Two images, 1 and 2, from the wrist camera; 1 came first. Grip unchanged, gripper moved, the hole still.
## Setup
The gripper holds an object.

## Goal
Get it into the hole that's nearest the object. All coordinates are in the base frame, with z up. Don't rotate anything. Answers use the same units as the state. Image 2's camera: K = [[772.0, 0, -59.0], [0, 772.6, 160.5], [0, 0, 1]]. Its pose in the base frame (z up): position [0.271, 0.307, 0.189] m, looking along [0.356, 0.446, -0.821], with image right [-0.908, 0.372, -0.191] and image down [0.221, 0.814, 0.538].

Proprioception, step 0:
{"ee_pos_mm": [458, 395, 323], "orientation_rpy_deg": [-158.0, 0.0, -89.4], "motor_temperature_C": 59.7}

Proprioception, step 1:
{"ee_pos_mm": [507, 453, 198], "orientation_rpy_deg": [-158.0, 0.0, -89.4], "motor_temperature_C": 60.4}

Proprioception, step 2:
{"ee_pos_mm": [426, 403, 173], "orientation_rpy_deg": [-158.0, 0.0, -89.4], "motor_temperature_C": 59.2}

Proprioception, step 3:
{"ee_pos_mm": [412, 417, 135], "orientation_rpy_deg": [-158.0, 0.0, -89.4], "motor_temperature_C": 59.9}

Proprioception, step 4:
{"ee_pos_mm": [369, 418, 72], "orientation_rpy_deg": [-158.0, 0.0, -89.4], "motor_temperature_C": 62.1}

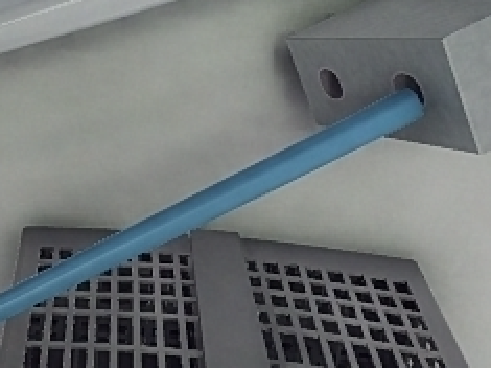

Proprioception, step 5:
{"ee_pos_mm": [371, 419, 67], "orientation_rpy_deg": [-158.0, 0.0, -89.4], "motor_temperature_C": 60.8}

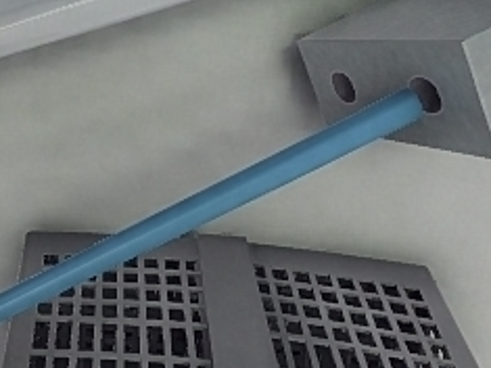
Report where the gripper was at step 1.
[507, 453, 198]
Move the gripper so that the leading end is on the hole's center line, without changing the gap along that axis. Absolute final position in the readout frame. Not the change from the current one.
[370, 418, 68]
